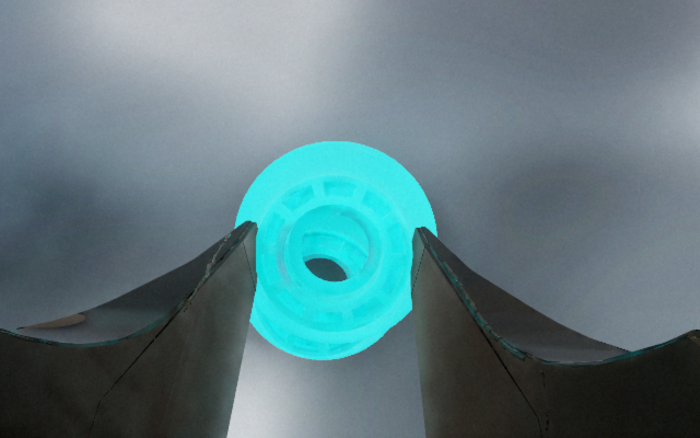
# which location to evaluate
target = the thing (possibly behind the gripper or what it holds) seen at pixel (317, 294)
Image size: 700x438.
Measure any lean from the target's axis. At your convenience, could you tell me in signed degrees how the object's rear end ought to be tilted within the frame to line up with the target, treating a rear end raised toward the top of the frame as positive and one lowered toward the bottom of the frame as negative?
-3°
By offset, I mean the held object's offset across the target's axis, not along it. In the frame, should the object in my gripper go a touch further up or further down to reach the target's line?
down
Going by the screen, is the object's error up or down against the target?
The error is up on the screen.
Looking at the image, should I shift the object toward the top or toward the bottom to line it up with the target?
Shift it toward the bottom of the image.
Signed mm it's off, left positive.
-5.9 mm
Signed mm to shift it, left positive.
5.9 mm
